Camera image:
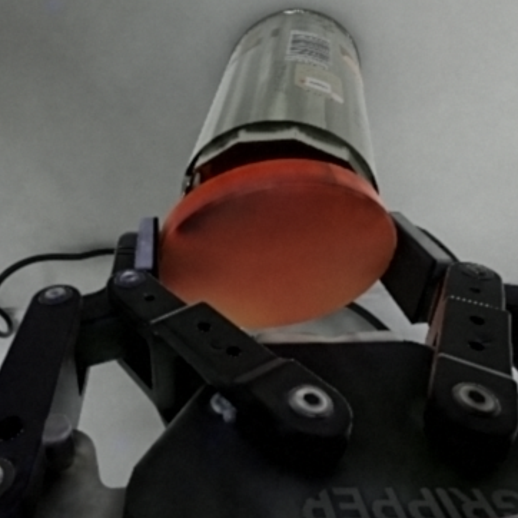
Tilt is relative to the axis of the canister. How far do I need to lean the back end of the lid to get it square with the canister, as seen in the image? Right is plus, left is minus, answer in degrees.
-15°
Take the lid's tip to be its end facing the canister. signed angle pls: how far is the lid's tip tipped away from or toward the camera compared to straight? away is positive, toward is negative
-7°
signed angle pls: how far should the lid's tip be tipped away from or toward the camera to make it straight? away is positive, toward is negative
+7°
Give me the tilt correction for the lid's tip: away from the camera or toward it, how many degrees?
Away from the camera, 7°
